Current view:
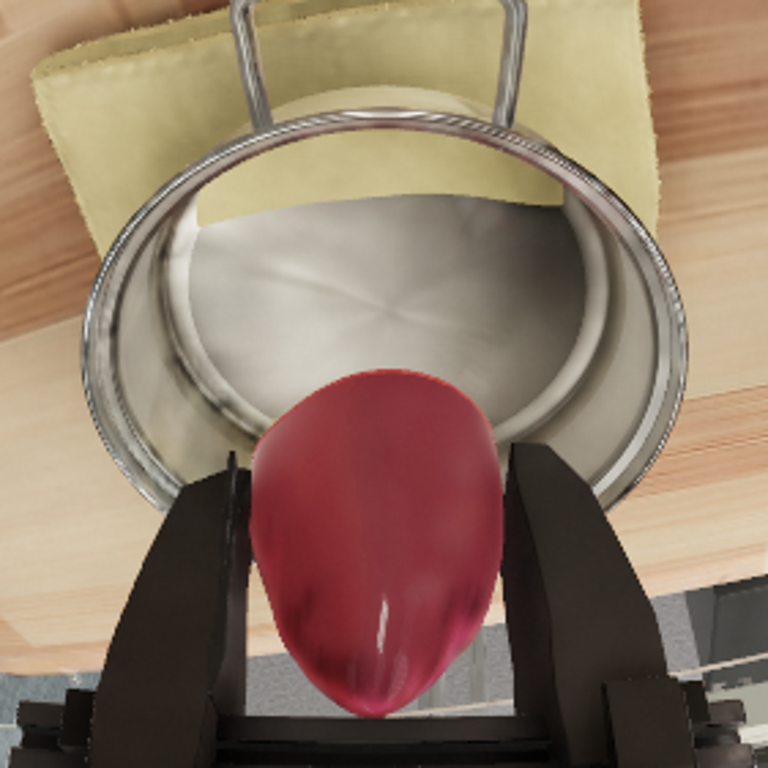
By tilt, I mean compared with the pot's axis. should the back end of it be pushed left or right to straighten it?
left

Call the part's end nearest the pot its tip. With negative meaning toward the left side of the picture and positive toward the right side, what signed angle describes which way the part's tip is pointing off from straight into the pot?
-3°

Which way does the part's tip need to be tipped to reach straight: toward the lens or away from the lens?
Away from the lens, by 7°.

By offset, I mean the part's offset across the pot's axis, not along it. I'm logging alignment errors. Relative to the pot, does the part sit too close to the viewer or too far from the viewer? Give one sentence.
It sits too far from the viewer.

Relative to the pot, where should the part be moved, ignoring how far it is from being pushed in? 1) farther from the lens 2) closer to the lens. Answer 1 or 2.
2
